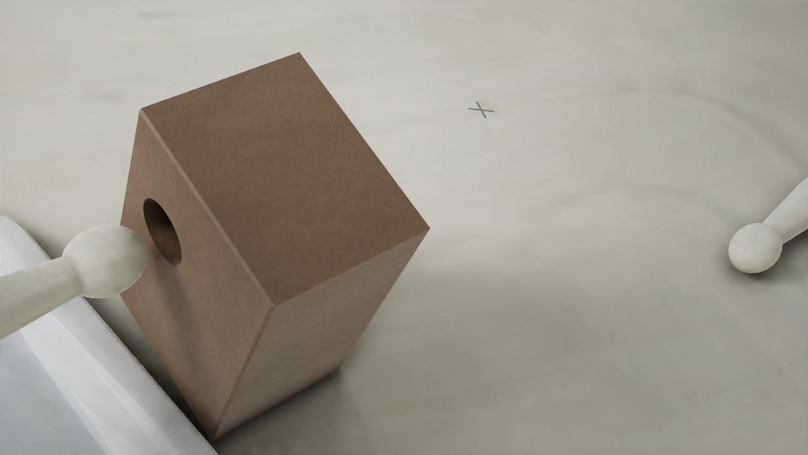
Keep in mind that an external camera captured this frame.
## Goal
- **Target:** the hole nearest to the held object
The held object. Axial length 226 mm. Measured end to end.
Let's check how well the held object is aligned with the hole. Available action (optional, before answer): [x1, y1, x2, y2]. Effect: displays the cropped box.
[0, 110, 280, 390]
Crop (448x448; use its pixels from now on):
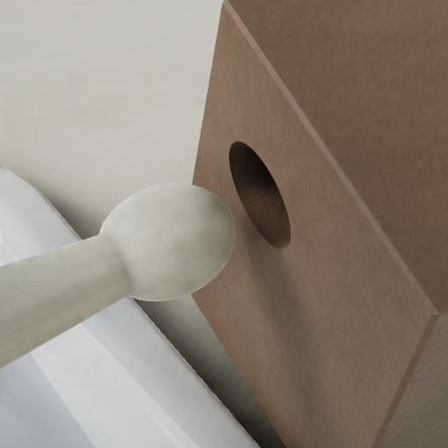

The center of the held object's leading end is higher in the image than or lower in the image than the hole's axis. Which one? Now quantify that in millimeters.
lower, 0.7 mm

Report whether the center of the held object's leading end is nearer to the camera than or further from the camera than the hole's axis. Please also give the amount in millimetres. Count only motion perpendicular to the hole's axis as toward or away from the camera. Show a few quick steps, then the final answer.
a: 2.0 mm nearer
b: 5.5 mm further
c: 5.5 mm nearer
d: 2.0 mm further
Leading end at (229, 214), hole at (259, 195)
Gap along the axis ≈ 3.1 mm
Pushed straight in, it lands at (248, 205)
Its miss has a component of 13.7 px further from the camera
Scale that way ≈ 2.51 px/mm
Offset = 13.7 / 2.51 = 5.5 mm
So: b
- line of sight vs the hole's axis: 70 deg
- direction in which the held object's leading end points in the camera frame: [0.76, -0.38, 0.53]
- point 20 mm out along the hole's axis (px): (121, 255)
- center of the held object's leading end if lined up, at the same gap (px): (239, 204)
